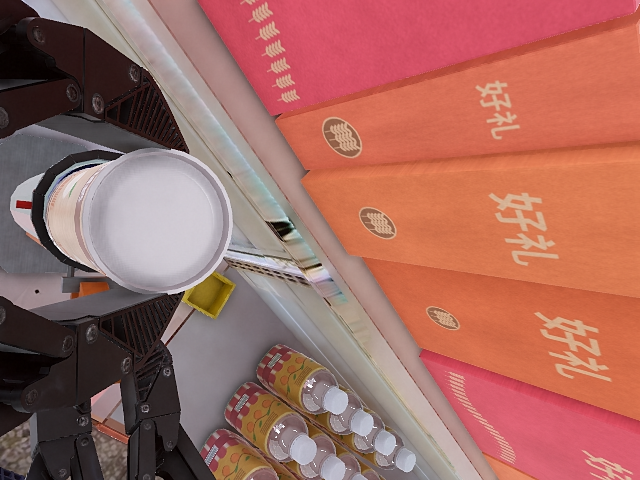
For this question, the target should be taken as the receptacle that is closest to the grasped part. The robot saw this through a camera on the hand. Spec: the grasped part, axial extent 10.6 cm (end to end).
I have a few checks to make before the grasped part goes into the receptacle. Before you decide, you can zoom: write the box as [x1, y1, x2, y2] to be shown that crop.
[0, 80, 230, 310]
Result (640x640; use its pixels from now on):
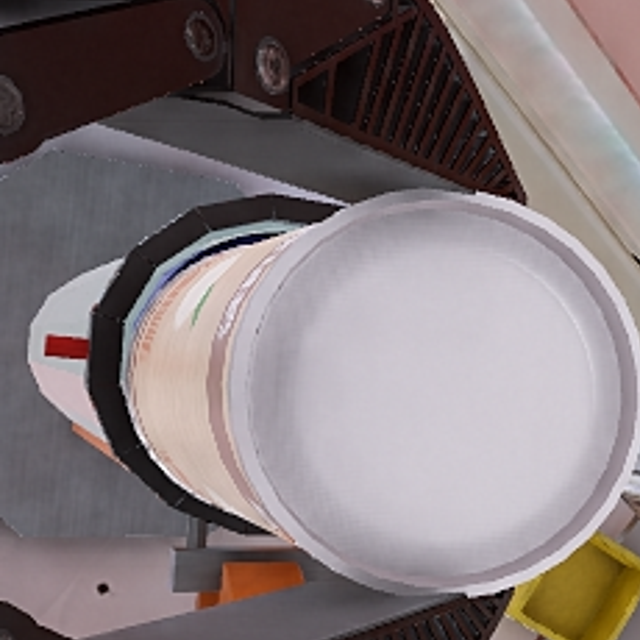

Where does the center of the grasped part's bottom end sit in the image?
(290, 382)

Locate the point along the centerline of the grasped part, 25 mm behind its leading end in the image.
(320, 385)

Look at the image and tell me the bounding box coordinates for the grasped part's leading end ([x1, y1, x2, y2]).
[125, 243, 431, 519]

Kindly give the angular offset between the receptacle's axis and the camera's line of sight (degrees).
12°

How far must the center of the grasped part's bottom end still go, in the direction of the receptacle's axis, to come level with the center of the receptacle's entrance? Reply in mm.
Unclear when looking along the axis: about 0 to 24 mm. A side view would help.

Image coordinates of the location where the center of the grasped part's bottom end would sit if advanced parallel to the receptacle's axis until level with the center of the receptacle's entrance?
(279, 381)

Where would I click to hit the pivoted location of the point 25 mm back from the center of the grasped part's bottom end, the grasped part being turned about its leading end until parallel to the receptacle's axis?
(319, 386)

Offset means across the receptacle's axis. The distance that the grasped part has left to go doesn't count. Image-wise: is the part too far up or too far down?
Too far down

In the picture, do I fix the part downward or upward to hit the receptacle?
Fix it upward in the picture.

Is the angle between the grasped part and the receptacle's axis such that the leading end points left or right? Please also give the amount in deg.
Left, 1°

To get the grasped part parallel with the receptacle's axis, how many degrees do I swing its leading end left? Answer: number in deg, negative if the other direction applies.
-1
